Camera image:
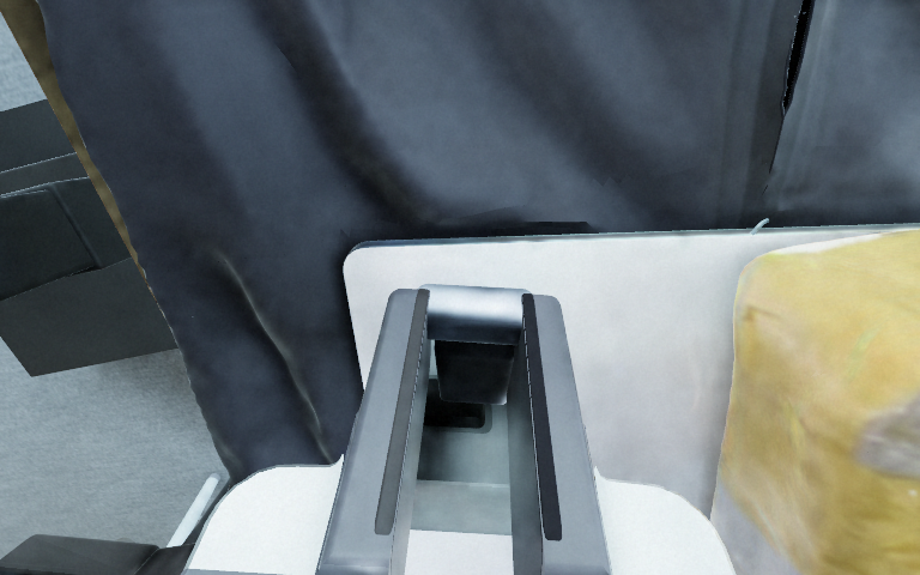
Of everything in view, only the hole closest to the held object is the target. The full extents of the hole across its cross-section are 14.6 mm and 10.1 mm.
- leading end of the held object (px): (473, 386)
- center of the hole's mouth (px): (447, 402)
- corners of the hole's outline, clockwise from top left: (413, 378), (485, 381), (484, 428), (405, 425)
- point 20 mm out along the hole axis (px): (443, 335)
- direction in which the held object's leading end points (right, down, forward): [0.01, 0.70, 0.71]
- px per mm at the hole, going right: 5.2
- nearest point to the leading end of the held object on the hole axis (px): (447, 401)
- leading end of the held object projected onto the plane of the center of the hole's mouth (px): (473, 386)
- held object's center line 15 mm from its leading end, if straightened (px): (475, 338)
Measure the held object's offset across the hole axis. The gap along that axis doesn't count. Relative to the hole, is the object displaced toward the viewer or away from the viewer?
Away from the viewer
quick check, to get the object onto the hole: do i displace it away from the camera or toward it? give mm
toward the camera, 3.3 mm
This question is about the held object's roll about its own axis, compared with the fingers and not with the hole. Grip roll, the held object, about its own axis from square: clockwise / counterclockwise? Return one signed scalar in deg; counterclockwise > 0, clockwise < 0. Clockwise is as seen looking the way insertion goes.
-1
